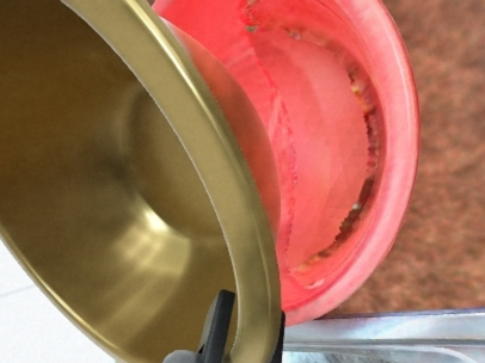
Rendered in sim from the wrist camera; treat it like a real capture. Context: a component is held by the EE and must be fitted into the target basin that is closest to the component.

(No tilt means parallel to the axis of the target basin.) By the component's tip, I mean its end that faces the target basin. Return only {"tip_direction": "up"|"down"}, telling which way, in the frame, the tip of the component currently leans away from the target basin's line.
{"tip_direction": "up"}

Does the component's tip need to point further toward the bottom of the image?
Yes

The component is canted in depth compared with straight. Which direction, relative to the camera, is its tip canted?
Away from the camera

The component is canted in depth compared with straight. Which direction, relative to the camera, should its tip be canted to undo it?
Toward the camera

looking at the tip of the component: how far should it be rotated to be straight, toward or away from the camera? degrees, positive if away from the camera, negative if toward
-4.6°
